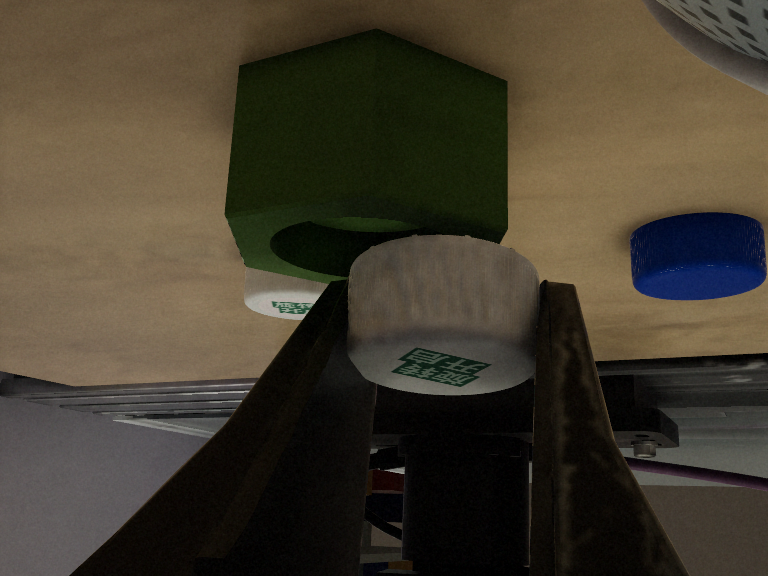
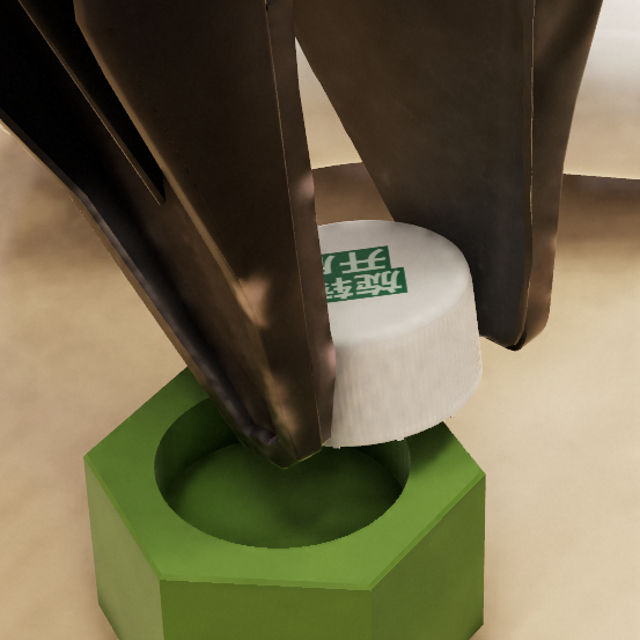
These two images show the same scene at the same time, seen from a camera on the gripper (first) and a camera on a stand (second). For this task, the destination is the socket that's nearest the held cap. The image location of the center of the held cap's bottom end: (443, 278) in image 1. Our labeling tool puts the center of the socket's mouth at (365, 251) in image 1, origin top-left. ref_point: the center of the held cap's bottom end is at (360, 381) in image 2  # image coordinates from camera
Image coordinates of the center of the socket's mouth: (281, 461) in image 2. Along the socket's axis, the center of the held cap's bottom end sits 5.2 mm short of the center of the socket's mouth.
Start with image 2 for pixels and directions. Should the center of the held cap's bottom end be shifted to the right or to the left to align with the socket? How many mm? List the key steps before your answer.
Leading end at (360, 381), socket at (281, 461)
Gap along the axis ≈ 5.2 mm
Pushed straight in, it lands at (361, 413)
Its miss has a component of 81.0 px to the right
Scale that way ≈ 8.08 px/mm
Offset = 81.0 / 8.08 = 10.0 mm
Final answer: 10.0 mm left
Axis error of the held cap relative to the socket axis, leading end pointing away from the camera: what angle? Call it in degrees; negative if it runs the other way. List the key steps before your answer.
Leading end at (360, 381)
10 mm back along its center line: (351, 312)
If it were straight, that would be at (359, 317)
The difference has a component of 6.1 px further from the camera
At about 4.99 px/mm, that's 6.1 / 4.99 = 1.2 mm
Its tail end leans asin(1.2 / 10) = 7° that way, so its leading end points nearer to the camera
Final answer: -7
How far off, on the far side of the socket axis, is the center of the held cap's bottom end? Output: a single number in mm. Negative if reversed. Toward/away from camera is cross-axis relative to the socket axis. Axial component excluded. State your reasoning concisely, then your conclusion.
Image 2: leading end at (360, 381), socket at (281, 461)
Image 1: leading end at (443, 278), socket at (365, 251)
Let g be the gap along the axis, d the offset away from image 2's camera, and s the offset to the right in image 2
s ≈ 10.0 mm
In image 2 it looks 9.6 mm out along the axis: 0.76 g + 0.65 d - 0.01 s = 9.6
In image 1 it looks 3.6 mm out along the axis: 0.95 g - 0.29 d + 0.13 s = 3.6
Solving: g = 5.1 mm, d = 8.9 mm
Final answer: 8.9
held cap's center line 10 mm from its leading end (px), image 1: (441, 336)
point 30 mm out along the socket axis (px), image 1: (356, 433)
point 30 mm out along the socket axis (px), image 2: (273, 266)
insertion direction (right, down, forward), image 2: [0.09, 0.79, 0.60]
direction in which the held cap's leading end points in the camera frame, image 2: [0.17, 0.86, 0.49]
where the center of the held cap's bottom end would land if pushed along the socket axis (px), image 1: (444, 247)
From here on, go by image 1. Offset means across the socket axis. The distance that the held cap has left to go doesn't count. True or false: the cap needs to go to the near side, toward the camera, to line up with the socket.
False
